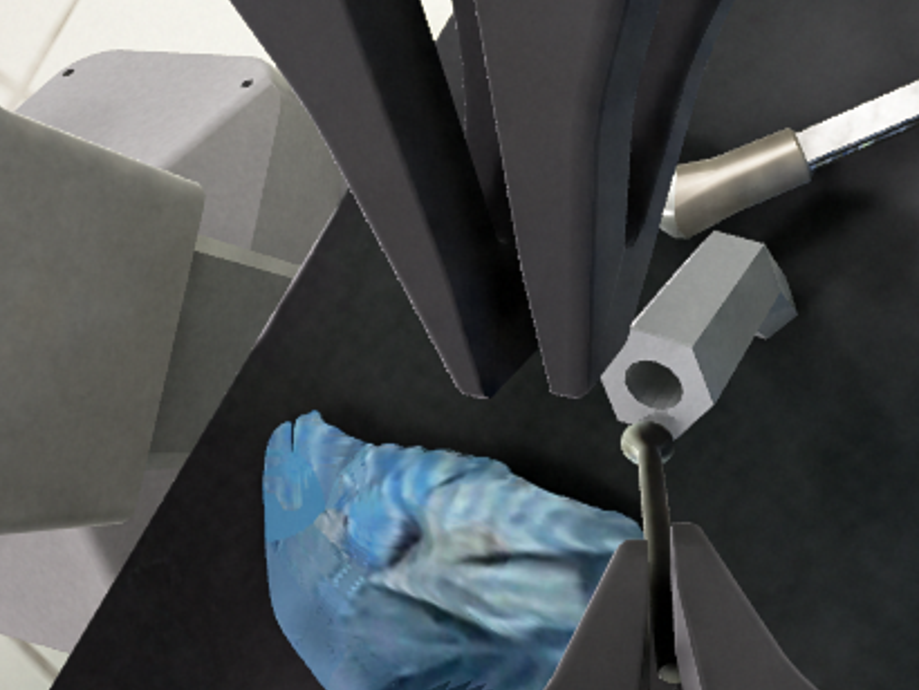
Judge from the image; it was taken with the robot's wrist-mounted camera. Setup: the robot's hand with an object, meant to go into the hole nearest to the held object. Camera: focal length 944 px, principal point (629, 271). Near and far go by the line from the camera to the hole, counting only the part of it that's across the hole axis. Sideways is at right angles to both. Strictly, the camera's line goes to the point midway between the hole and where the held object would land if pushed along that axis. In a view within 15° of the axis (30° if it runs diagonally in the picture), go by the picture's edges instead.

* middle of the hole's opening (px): (653, 385)
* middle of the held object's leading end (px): (648, 440)
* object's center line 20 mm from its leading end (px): (651, 518)
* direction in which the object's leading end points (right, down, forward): [0.00, -0.34, 0.94]
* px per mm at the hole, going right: 6.7
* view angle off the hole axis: 36 deg
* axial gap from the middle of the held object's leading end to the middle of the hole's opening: 2.8 mm
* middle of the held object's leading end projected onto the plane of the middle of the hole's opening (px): (654, 431)
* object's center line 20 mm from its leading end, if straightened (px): (595, 519)
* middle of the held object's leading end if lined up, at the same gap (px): (647, 394)
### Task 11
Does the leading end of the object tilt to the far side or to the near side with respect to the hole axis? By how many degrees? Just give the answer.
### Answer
14 deg to the far side
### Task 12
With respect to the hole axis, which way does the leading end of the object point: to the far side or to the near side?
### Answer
far side
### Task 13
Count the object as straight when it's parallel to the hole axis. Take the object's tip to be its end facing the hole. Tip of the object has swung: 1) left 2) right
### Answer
1
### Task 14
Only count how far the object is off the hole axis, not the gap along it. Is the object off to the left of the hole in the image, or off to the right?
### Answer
It's off to the right.
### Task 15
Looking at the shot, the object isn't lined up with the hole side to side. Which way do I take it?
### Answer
Left
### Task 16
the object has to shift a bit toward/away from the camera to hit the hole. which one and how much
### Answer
toward, 7.0 mm
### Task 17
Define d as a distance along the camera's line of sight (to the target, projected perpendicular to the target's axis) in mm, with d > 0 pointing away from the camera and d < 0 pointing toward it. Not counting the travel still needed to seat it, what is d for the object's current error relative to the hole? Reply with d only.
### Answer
7.0
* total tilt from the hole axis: 22 deg
